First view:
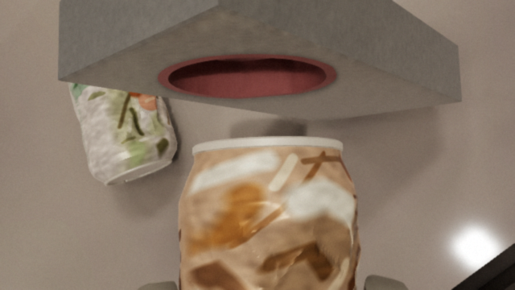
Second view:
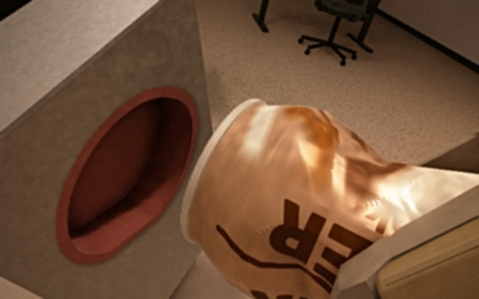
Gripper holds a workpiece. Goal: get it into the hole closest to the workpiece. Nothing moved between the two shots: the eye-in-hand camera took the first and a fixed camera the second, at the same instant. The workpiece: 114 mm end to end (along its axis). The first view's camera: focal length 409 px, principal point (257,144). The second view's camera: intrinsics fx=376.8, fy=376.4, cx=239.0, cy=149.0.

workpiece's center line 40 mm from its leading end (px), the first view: (270,256)
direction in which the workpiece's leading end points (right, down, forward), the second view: [-0.86, -0.41, 0.32]
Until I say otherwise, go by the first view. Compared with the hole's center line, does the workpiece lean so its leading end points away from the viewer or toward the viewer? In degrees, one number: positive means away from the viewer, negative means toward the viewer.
1
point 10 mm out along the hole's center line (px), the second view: (161,189)
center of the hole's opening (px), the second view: (140,176)
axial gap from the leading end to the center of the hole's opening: 28.7 mm
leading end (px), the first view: (267,146)
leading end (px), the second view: (226,170)
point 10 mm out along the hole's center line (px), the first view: (248,104)
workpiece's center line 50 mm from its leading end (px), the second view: (361,238)
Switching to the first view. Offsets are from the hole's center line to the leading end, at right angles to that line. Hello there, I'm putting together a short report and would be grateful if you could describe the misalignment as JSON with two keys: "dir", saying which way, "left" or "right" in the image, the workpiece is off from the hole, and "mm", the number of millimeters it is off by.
{"dir": "right", "mm": 6.9}
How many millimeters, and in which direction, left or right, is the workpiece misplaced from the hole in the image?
6.9 mm, right
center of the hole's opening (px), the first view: (248,81)
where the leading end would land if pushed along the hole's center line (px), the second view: (163,136)
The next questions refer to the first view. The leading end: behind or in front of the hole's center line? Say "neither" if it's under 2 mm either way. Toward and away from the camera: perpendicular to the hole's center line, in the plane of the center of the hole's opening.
in front
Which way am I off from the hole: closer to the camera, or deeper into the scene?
Closer to the camera.
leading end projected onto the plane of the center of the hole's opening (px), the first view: (265,70)
